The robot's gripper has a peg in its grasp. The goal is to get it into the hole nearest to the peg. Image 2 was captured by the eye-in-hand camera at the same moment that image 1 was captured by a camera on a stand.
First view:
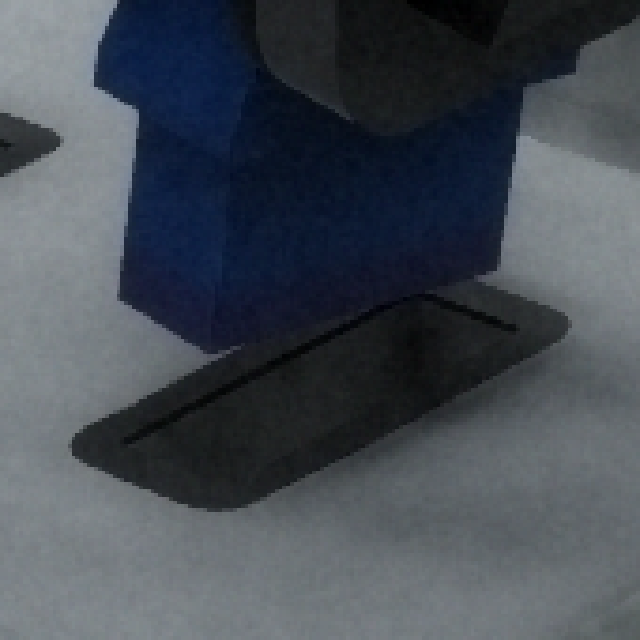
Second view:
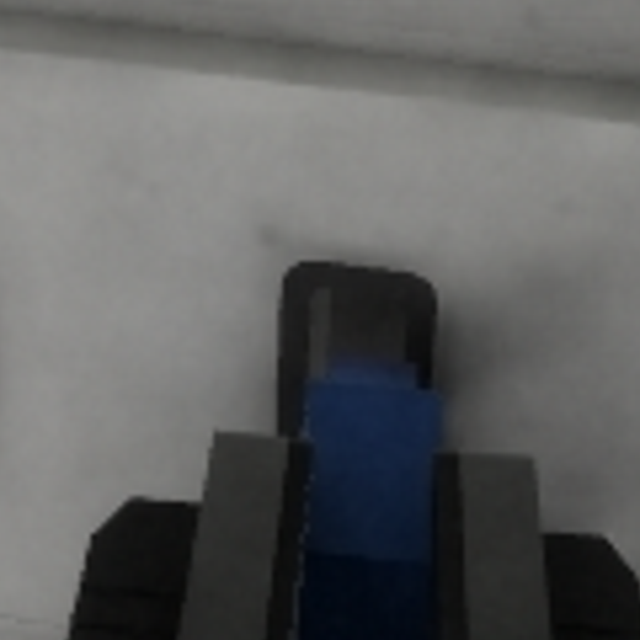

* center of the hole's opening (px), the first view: x=322, y=384
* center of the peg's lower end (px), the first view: x=310, y=284
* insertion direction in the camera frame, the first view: [0.07, 0.90, 0.43]
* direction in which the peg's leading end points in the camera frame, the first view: [-0.14, 0.90, 0.41]
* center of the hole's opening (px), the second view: x=352, y=405
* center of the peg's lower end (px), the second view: x=361, y=471
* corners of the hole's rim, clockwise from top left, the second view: x=309, y=287, x=408, y=299, x=392, y=518, x=298, y=506
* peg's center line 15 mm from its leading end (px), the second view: x=359, y=552
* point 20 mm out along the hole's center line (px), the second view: x=306, y=543
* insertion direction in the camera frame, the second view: [0.15, -0.53, 0.84]
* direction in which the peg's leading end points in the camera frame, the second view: [0.00, -0.40, 0.92]
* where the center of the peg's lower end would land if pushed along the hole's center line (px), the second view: x=374, y=428
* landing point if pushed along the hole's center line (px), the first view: x=322, y=409

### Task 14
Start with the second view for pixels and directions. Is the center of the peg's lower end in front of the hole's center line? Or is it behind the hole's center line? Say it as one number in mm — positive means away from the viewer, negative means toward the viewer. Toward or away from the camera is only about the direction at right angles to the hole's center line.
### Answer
1.3

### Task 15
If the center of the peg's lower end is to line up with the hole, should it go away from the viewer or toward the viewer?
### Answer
toward

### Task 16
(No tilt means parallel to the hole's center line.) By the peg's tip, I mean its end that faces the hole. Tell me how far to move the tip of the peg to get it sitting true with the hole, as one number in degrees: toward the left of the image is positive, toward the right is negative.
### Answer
-6°

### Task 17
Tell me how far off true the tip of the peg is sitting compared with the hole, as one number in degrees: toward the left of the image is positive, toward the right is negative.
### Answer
6°

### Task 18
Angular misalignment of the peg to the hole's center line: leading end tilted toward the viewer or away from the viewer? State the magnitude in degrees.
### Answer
11 degrees away

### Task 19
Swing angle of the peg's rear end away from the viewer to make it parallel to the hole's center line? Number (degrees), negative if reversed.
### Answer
11

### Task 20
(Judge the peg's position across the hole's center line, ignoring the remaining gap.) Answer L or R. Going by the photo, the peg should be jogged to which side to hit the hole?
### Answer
L

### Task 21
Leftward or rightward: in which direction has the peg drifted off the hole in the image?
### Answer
Rightward

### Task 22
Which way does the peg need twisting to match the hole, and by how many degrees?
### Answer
Counterclockwise, 2°

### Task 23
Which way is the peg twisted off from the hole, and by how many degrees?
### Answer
Clockwise, 2°

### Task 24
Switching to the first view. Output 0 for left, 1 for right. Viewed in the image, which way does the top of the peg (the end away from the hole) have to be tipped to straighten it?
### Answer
0

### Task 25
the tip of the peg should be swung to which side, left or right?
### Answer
right
